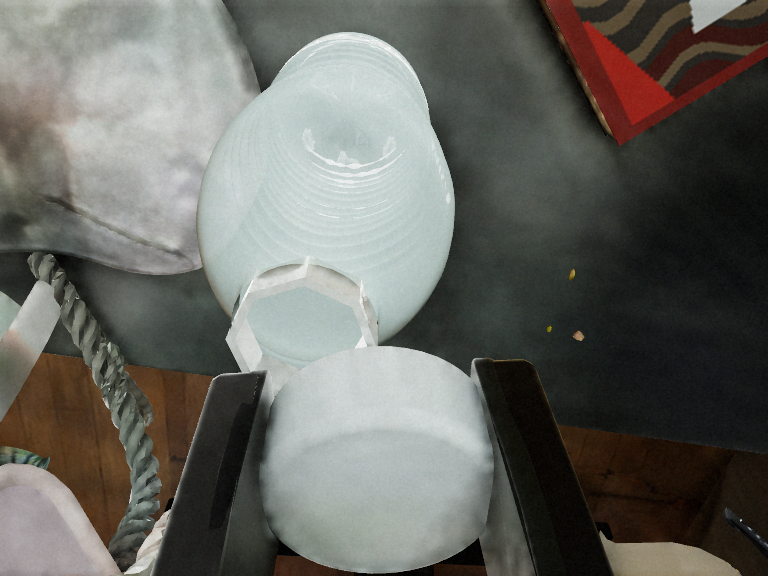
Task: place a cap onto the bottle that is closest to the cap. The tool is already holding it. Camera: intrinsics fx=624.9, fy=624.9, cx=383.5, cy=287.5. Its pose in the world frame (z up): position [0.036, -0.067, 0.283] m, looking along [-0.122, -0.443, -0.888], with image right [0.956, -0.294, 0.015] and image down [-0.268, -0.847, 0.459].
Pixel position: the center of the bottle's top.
[302, 345]
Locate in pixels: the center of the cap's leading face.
[379, 431]
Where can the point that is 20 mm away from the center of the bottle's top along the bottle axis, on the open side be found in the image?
[287, 425]
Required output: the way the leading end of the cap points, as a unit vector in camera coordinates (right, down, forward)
[-0.03, -0.56, 0.83]
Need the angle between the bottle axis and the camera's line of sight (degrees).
33.1°
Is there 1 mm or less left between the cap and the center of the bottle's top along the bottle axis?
no
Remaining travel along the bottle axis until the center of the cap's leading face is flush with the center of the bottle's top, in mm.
22 mm
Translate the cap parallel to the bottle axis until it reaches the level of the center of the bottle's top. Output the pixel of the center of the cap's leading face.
[378, 343]
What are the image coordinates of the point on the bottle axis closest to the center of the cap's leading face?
[285, 433]
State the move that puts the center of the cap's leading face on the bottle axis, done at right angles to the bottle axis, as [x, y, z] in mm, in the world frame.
[-11.9, 3.5, 0.0]
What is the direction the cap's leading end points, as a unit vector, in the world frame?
[0.02, 0.11, -0.99]
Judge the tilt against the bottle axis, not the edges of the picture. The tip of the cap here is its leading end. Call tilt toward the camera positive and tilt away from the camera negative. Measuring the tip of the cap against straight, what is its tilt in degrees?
+6.4°
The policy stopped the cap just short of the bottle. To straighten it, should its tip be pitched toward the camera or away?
Its tip should be pitched away from the camera.
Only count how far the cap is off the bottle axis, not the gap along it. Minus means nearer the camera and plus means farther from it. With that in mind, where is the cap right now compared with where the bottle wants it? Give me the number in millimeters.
-2 mm
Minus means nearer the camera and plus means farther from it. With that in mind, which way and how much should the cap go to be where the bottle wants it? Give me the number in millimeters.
+2 mm
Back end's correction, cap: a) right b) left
b
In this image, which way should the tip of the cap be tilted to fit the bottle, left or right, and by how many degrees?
Right, 1.7 degrees
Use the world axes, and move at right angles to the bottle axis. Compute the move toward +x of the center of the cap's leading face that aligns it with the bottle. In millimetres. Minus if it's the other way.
-12
